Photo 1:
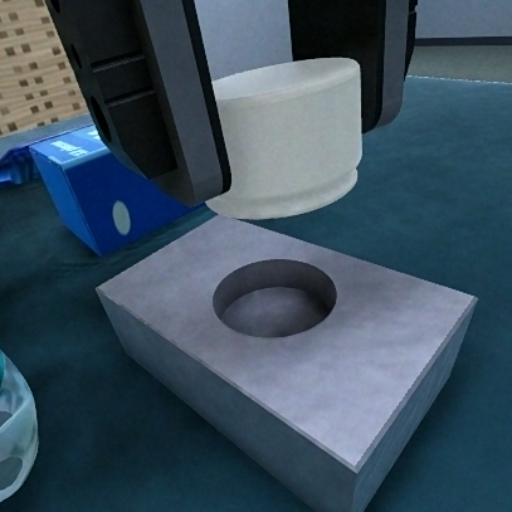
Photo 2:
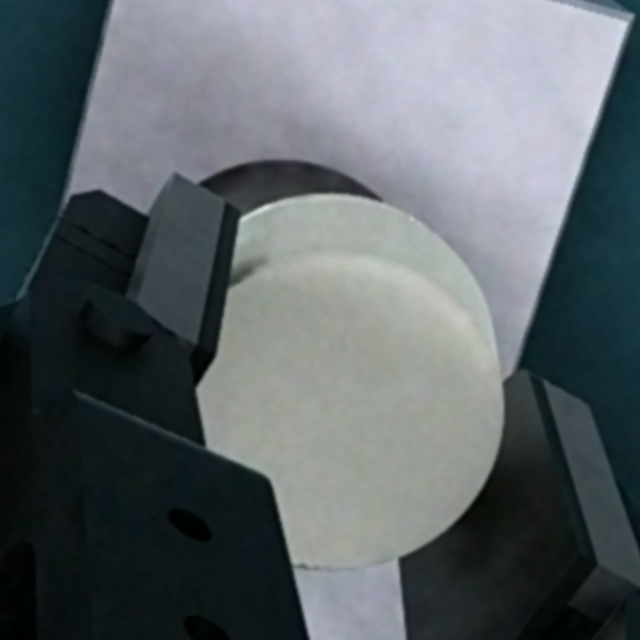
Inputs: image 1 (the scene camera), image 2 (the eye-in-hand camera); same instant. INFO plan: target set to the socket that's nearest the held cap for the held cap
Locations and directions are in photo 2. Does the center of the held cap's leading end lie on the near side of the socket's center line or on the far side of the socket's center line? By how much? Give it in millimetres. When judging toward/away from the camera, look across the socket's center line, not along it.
Near side, 5.4 mm

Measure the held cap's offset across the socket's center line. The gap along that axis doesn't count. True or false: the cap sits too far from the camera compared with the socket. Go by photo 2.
False
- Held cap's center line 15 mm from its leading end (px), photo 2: [329, 404]
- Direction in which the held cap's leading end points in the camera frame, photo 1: [0.19, 0.77, 0.60]
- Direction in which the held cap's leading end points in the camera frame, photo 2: [0.03, -0.38, 0.93]
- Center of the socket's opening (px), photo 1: [272, 293]
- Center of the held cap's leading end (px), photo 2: [327, 343]
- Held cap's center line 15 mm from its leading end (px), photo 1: [269, 102]
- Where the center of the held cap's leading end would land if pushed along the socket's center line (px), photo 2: [320, 255]
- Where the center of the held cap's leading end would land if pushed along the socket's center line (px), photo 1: [285, 309]

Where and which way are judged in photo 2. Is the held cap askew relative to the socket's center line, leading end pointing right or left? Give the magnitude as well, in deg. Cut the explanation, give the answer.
Right, 0.5°
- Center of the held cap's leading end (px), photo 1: [278, 185]

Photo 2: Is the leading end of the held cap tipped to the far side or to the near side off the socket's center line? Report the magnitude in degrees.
Near side, 3.0°

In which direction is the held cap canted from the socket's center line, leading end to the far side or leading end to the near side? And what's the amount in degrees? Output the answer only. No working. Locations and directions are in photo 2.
Near side, 3.0°
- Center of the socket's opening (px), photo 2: [279, 302]
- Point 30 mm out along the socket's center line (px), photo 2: [278, 388]
